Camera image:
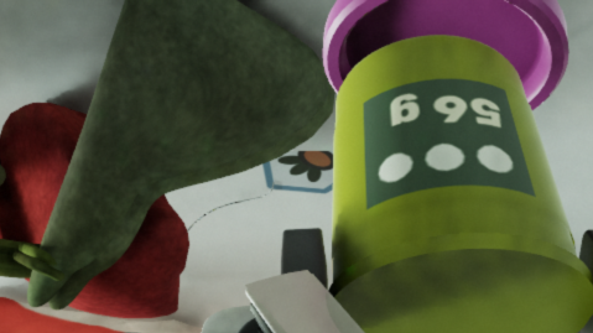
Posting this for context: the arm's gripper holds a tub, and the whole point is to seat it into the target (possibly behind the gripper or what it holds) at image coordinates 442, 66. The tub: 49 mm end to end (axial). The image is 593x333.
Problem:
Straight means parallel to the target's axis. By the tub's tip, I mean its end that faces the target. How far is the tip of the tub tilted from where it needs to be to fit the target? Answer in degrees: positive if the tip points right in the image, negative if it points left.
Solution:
-6.2°
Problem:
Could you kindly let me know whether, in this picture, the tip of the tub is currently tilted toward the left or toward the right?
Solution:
The tip is tilted toward the left.
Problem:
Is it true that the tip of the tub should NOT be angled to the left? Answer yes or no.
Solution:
yes
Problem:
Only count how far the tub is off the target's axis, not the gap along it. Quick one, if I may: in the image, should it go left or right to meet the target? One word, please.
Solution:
right
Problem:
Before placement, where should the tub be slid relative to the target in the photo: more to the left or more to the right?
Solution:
It should be slid more to the right.
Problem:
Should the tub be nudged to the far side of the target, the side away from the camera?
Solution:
Yes
